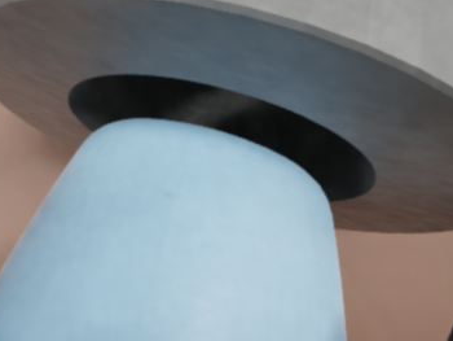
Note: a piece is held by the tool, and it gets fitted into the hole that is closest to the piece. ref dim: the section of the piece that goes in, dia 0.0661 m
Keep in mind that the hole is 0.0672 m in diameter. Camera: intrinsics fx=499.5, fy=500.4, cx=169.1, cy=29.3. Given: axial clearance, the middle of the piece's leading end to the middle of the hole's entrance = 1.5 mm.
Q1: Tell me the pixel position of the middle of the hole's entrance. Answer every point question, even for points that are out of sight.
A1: (212, 148)
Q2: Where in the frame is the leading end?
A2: (207, 160)
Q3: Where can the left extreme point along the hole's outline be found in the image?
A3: (70, 108)
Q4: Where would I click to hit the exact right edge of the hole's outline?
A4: (366, 192)
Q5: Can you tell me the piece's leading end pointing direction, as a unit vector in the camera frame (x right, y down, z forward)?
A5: [0.28, -0.83, 0.48]
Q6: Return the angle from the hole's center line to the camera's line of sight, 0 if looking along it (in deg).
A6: 73
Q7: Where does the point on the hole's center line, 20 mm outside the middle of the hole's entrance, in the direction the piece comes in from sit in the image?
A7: (188, 242)
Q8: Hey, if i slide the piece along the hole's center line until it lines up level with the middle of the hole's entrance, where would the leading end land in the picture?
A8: (209, 153)
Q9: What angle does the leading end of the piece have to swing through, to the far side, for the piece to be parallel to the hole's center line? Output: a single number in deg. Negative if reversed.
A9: -1
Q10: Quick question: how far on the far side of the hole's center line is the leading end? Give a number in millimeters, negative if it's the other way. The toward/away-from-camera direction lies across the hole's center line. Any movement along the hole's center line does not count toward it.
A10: 4
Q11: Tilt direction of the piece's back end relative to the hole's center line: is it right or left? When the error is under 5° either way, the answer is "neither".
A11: neither
